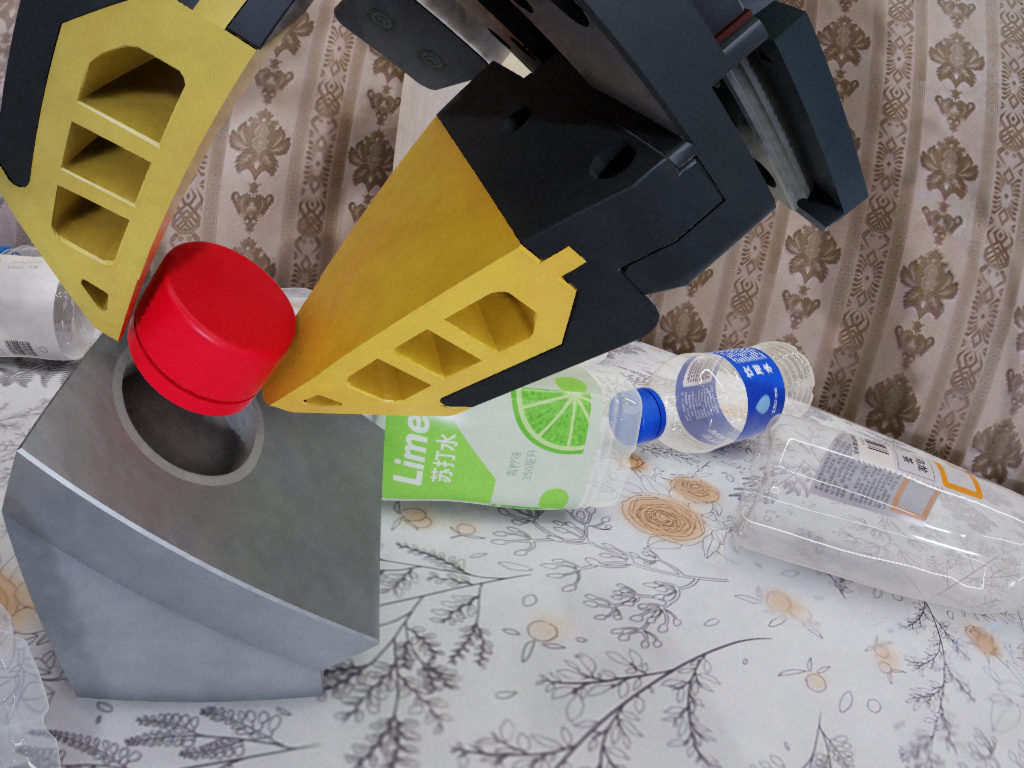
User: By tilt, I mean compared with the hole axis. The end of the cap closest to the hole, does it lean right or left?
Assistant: It leans right.
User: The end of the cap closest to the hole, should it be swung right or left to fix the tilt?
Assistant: It should be swung left.
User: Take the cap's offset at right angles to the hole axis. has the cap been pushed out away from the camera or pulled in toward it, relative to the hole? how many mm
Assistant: pushed out away from the camera, 2.4 mm
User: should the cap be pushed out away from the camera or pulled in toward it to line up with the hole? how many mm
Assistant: pulled in toward the camera, 2.4 mm
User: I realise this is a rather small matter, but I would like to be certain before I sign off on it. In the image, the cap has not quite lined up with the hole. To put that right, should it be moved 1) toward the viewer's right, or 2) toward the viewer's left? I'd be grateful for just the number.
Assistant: 1
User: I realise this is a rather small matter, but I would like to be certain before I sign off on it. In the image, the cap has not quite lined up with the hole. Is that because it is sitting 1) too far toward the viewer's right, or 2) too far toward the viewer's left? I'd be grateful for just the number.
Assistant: 2
